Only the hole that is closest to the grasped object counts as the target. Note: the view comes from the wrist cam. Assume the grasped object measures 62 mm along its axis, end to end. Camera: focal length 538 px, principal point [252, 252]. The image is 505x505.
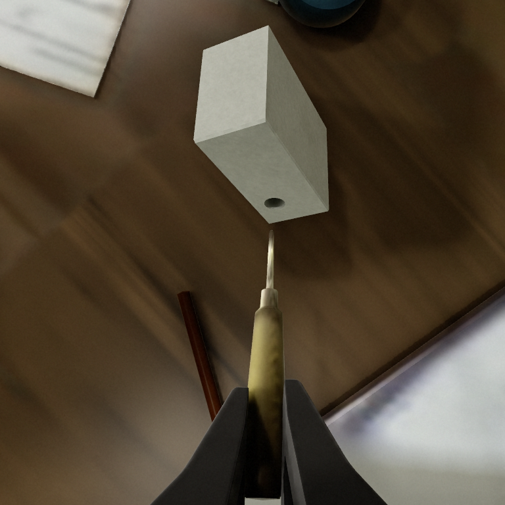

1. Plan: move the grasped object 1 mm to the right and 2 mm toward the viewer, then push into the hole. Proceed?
No. That move goes the wrong way. Move the grasped object 1 mm to the right and 2 mm away from the viewer. Then push it straight in.

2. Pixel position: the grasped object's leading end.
[271, 229]

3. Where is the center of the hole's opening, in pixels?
[274, 203]

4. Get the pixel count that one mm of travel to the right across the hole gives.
3.8

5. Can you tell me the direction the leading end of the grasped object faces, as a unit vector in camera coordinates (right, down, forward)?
[0.04, -0.90, 0.43]

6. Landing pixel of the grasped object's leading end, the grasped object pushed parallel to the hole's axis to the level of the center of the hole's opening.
[272, 199]

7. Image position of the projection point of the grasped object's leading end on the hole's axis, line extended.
[274, 233]
